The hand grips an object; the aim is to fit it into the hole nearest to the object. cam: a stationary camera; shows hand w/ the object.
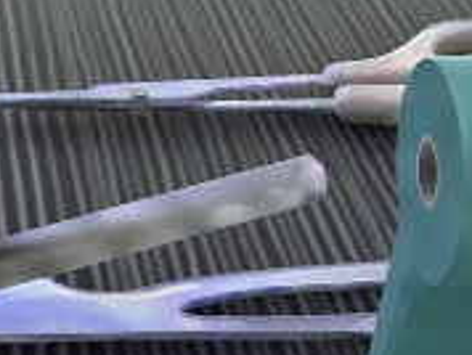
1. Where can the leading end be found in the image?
(317, 176)
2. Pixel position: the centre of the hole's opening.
(427, 171)
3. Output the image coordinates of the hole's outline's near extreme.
(436, 171)
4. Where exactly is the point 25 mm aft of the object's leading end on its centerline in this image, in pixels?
(56, 249)
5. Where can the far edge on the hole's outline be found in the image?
(418, 171)
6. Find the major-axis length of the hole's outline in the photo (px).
62 px
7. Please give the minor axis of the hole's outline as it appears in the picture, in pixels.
18 px
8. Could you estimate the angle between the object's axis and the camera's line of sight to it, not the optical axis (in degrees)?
62°
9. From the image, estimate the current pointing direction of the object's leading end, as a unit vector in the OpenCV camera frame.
[0.87, -0.23, 0.43]
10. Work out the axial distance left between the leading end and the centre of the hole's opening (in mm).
9 mm
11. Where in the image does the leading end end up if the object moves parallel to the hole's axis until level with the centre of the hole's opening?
(420, 173)
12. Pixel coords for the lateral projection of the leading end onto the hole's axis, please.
(323, 174)
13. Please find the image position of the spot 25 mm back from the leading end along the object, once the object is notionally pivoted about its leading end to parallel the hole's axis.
(30, 184)
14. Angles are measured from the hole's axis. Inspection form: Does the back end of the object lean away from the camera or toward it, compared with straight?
The back end leans 15° toward the camera.
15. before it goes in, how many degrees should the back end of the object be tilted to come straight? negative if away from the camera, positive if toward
-15°
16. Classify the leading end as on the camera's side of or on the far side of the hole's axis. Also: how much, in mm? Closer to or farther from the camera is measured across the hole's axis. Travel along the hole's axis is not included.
Far side, 2 mm
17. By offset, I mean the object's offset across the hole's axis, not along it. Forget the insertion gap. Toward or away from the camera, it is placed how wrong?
Too far away from the camera
